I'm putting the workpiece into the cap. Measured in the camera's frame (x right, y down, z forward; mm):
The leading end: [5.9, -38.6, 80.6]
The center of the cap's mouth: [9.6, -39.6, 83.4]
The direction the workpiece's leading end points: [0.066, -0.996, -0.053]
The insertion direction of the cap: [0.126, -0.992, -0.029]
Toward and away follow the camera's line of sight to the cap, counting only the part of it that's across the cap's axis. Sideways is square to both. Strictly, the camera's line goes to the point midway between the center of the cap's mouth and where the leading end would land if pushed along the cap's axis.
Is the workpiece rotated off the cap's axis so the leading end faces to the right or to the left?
Left

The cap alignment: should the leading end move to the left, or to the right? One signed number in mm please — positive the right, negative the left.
+4

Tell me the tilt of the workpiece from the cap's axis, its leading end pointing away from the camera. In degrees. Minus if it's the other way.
-2

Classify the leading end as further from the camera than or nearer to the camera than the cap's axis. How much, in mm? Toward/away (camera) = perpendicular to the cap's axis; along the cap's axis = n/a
Nearer, 3 mm
